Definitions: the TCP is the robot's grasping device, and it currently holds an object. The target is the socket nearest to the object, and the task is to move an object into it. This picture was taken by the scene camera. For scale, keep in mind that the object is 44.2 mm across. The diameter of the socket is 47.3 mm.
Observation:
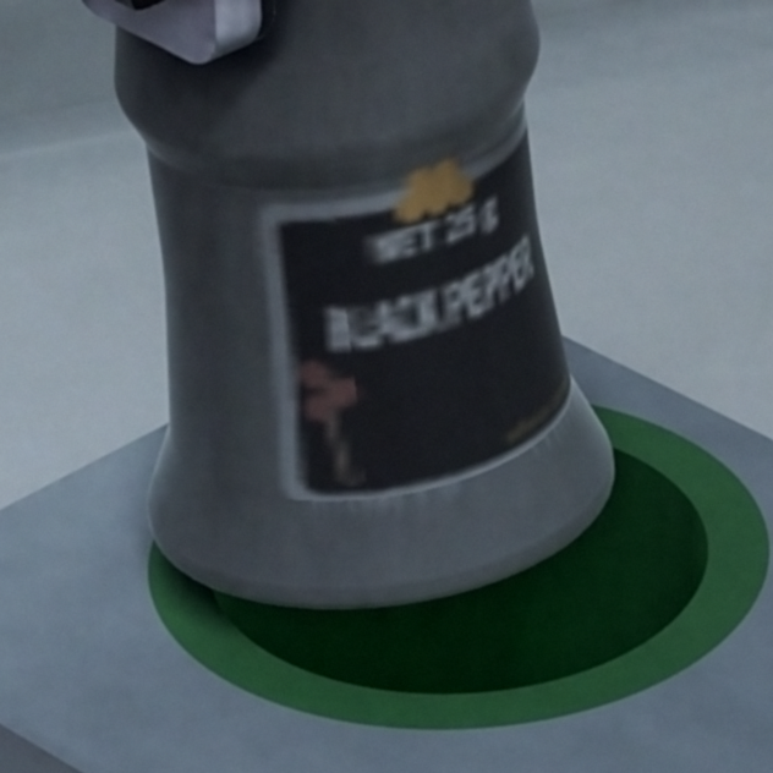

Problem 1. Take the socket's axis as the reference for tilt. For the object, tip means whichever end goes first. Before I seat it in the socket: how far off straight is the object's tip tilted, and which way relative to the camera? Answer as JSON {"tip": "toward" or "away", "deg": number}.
{"tip": "toward", "deg": 4.9}

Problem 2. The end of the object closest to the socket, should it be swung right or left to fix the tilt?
It should be swung left.

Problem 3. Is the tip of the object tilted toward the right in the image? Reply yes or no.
yes

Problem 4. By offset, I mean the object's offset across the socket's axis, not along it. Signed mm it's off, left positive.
7 mm

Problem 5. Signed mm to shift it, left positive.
-7 mm

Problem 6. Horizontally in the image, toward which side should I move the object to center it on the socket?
The right.

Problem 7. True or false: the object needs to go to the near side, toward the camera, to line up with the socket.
True
